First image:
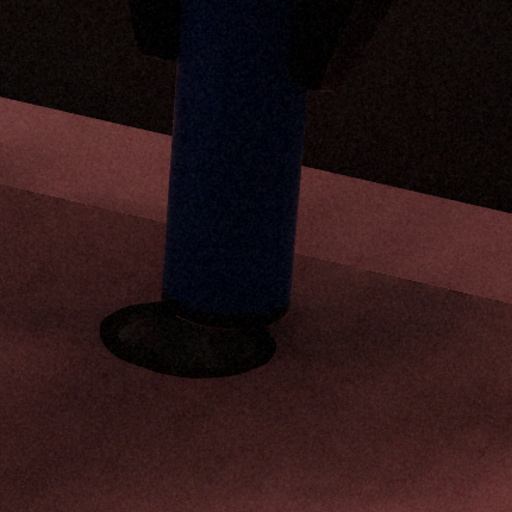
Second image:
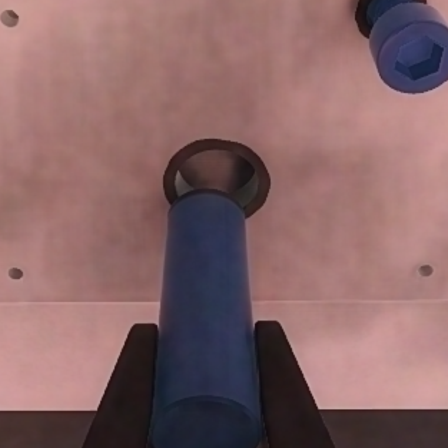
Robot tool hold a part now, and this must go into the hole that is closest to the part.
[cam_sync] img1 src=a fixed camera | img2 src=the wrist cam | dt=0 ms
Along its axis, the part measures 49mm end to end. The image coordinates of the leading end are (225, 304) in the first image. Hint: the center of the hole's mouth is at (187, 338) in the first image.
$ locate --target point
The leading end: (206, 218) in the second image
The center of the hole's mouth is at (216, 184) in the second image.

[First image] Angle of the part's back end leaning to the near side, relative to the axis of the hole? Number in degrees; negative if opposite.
+1.0
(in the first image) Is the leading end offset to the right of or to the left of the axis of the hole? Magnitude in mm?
4.3 mm right
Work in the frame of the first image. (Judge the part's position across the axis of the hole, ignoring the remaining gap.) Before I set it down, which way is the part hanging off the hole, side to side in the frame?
Right
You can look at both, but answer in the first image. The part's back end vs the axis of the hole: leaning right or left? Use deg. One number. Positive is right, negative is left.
-1.2
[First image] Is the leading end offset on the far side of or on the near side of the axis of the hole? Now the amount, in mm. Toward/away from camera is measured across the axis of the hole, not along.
5.7 mm to the far side
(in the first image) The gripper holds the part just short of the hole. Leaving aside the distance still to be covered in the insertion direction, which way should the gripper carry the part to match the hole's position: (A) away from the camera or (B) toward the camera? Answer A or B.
B
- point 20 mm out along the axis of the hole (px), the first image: (201, 188)
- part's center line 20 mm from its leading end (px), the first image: (236, 155)
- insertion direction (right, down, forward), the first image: [-0.10, 0.88, 0.47]
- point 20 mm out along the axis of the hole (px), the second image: (216, 251)
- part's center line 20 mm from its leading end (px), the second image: (205, 288)
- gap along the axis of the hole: 2.5 mm
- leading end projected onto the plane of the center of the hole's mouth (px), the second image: (206, 211)
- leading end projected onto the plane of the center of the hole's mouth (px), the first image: (223, 322)
